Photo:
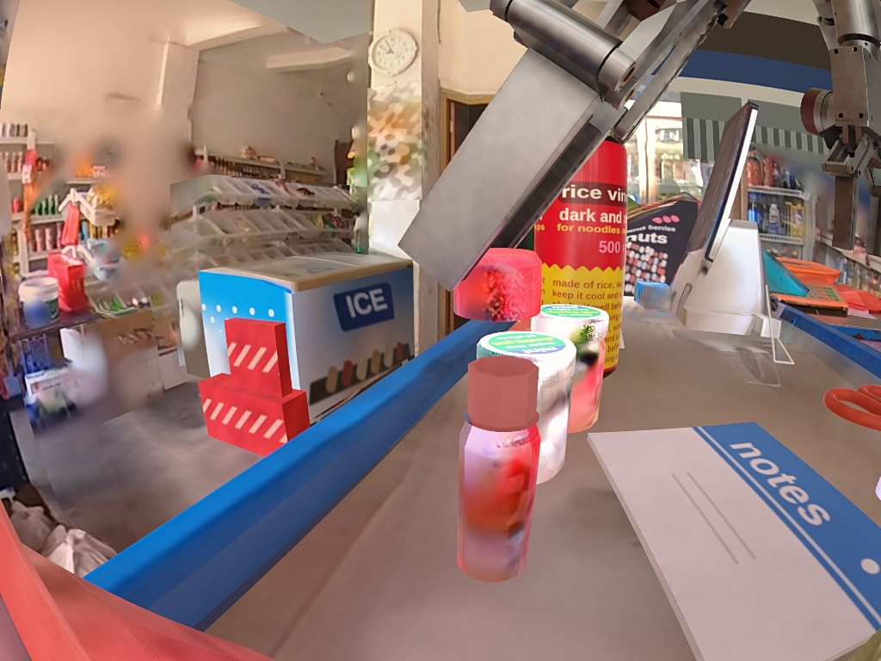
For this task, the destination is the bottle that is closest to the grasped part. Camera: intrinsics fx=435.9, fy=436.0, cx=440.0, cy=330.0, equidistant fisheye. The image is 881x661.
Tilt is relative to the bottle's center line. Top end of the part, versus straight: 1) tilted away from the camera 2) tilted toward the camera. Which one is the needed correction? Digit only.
1

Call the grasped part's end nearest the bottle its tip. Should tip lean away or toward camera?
toward

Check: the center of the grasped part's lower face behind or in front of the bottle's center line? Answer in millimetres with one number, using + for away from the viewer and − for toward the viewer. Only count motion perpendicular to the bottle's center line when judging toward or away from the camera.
4
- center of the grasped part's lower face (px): (497, 310)
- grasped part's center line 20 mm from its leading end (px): (497, 250)
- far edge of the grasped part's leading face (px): (497, 300)
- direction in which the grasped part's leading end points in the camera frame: [0.03, 0.95, 0.30]
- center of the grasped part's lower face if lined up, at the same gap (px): (505, 313)
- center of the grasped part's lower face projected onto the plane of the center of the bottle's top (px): (495, 361)
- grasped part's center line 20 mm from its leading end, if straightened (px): (498, 250)
